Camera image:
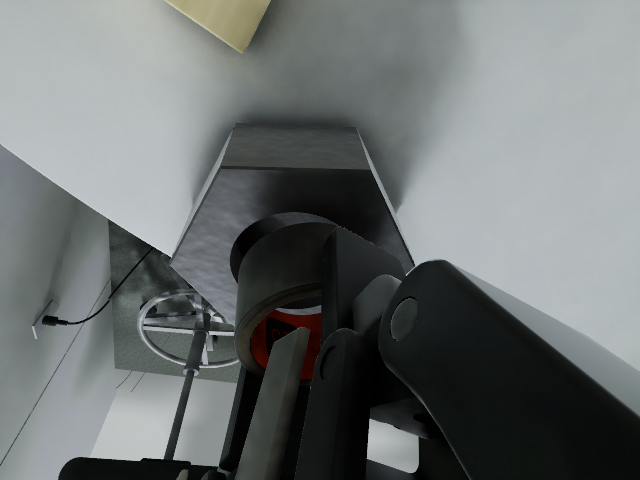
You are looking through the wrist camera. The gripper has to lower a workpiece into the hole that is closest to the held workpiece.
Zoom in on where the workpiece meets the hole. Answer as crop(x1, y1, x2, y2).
crop(110, 120, 410, 420)
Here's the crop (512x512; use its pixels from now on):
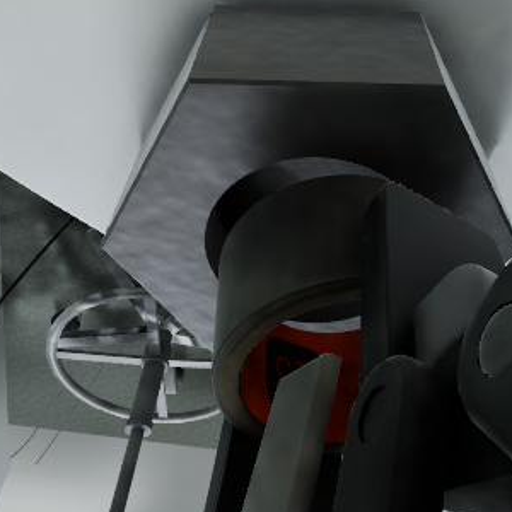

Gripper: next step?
Tilt the workpiece's tail end 4° to the left, pivoting on its leading end. Move the workpiece 5 mm to the left and 4 mm away from the viewer. Then slide it straight in.
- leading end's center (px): (338, 269)
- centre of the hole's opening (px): (315, 249)
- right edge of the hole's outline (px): (425, 247)
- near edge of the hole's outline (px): (313, 157)
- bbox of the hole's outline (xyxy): [205, 157, 424, 323]
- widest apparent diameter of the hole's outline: 220 px
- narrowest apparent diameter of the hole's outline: 165 px
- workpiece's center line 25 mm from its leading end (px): (354, 374)
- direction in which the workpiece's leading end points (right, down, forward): [-0.13, -0.61, 0.78]
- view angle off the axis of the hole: 42°
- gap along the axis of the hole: 10 mm
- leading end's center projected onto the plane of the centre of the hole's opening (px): (337, 235)
